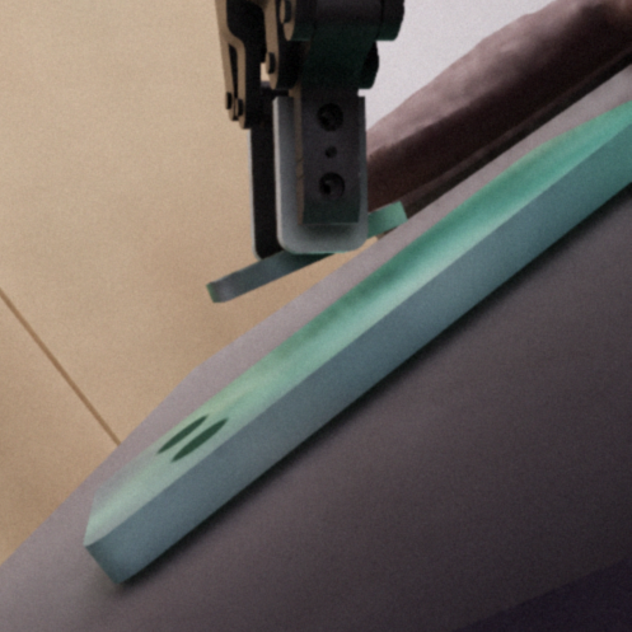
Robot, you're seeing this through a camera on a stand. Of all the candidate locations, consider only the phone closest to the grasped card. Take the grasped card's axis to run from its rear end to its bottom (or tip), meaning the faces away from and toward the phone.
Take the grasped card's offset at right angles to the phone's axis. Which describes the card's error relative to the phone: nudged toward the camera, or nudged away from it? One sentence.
It's nudged away from the camera.
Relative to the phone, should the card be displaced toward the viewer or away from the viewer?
Toward the viewer
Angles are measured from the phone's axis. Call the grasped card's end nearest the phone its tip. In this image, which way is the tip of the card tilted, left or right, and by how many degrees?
Left, 14 degrees
